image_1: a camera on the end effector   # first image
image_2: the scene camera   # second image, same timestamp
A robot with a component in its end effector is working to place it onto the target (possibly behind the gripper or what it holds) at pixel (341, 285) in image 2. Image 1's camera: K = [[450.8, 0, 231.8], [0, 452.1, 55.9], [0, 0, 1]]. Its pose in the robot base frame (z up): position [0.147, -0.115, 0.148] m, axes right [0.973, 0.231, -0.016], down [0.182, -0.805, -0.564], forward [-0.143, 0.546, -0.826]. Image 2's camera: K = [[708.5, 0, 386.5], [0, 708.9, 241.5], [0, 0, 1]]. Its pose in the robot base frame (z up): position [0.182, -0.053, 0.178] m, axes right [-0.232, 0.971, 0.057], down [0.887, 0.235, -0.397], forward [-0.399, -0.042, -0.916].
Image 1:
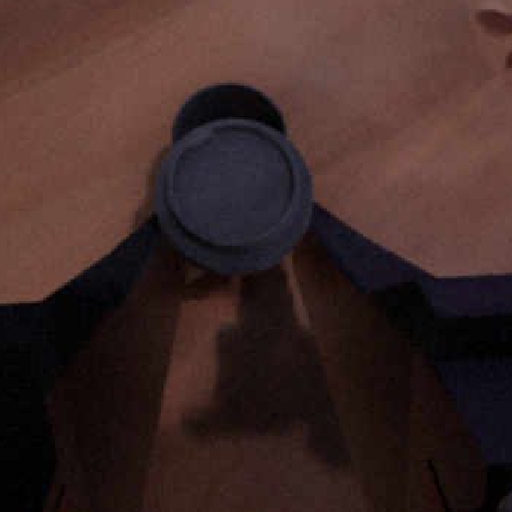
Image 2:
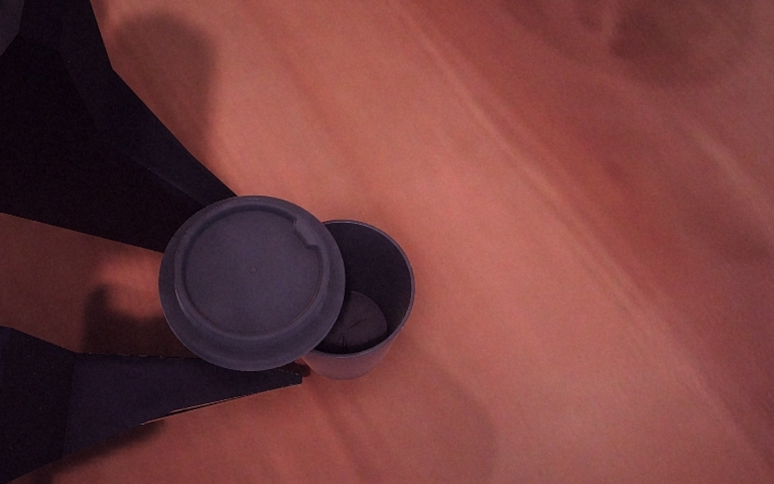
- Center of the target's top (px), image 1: (229, 132)
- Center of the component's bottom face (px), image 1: (234, 191)
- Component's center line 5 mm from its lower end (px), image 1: (233, 182)
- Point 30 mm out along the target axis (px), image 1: (226, 71)
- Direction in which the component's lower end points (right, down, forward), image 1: [0.03, 0.63, 0.77]
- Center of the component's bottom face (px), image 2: (254, 281)
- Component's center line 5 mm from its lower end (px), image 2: (253, 272)
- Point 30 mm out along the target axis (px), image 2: (341, 225)
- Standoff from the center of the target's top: 5.1 mm
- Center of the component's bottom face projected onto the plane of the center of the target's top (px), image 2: (256, 289)
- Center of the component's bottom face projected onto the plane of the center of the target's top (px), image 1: (234, 198)
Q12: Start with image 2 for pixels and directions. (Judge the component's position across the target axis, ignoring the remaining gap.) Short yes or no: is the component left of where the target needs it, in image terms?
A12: Yes
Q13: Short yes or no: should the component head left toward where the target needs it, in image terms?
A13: No
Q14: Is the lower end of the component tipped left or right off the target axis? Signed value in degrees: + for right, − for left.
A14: -5
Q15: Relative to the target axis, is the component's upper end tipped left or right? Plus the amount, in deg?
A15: Right, 5 degrees
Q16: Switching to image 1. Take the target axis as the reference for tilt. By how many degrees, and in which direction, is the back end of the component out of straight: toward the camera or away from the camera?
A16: 5°, away from the camera
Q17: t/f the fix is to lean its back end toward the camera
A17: true
